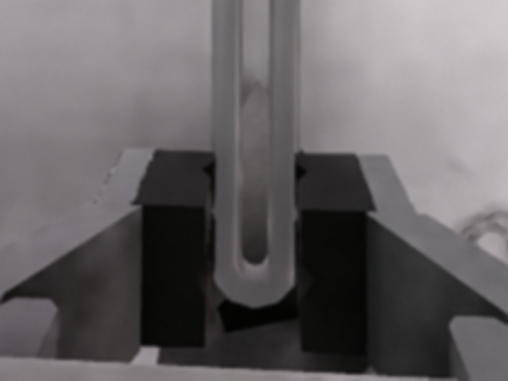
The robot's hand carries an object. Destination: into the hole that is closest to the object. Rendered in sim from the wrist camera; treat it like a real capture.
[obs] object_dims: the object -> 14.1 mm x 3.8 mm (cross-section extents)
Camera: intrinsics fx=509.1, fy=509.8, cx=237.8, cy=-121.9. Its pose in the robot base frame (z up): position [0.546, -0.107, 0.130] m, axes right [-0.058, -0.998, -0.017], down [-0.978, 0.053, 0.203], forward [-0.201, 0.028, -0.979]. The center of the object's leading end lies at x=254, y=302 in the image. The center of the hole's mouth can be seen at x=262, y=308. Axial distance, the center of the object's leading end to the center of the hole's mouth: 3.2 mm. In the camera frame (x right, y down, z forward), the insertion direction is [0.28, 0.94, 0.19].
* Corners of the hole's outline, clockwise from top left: x=217, y=301, x=307, y=281, x=311, y=315, x=214, y=335
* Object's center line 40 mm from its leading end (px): x=255, y=45
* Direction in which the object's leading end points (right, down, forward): [-0.01, 1.00, -0.05]
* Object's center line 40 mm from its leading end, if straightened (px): x=178, y=82
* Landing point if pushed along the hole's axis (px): x=259, y=318
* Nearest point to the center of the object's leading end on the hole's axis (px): x=257, y=292

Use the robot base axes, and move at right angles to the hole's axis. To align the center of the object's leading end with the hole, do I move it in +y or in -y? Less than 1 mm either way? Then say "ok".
ok

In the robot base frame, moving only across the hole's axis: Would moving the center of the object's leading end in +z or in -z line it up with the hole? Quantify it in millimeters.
-z, 1.5 mm

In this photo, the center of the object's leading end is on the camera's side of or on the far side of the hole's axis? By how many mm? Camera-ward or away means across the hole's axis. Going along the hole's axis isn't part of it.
Camera's side, 1.3 mm

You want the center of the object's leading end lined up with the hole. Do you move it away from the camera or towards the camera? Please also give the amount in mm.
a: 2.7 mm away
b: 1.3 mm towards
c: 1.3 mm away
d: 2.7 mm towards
c

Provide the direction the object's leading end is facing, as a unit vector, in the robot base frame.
[-0.97, 0.06, 0.25]

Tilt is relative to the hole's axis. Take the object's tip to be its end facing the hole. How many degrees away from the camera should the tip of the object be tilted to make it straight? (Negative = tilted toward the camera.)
9°

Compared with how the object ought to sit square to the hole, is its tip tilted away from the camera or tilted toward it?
Toward it

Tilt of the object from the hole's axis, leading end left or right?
Left

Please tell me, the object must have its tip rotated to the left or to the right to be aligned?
To the right.

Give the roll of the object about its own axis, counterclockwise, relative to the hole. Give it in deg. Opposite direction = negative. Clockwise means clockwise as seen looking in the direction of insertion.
+1

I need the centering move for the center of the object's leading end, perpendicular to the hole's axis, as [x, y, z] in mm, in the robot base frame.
[0.1, -0.5, -1.5]
